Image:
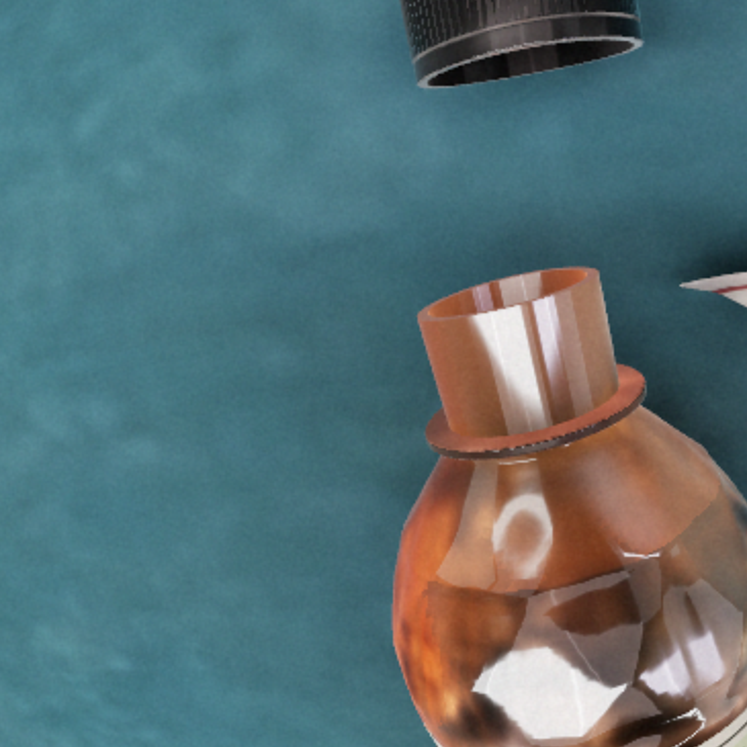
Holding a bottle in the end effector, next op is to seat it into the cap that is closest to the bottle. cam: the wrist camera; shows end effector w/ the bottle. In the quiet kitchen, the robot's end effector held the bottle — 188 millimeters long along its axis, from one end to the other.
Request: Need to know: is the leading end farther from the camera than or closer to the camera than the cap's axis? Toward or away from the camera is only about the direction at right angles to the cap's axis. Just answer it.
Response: Closer
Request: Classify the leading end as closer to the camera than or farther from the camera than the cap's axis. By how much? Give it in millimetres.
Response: 4.3 mm closer
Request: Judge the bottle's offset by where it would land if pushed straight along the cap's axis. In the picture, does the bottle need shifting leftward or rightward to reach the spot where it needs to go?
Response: It needs shifting rightward.
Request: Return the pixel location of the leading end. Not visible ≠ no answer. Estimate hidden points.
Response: (506, 290)
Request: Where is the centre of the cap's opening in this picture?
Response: (530, 62)
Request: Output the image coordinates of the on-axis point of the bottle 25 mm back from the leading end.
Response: (546, 452)
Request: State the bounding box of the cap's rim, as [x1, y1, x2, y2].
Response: [426, 39, 633, 86]
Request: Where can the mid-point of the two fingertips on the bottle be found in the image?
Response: (627, 745)
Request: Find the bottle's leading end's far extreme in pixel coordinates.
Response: (507, 276)
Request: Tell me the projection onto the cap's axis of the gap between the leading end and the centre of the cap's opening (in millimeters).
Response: 31.0
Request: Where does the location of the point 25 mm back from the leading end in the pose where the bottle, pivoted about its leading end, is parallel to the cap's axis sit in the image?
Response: (543, 452)
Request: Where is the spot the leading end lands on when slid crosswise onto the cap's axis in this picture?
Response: (570, 272)
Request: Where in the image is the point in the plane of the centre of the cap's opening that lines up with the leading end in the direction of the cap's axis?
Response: (460, 72)
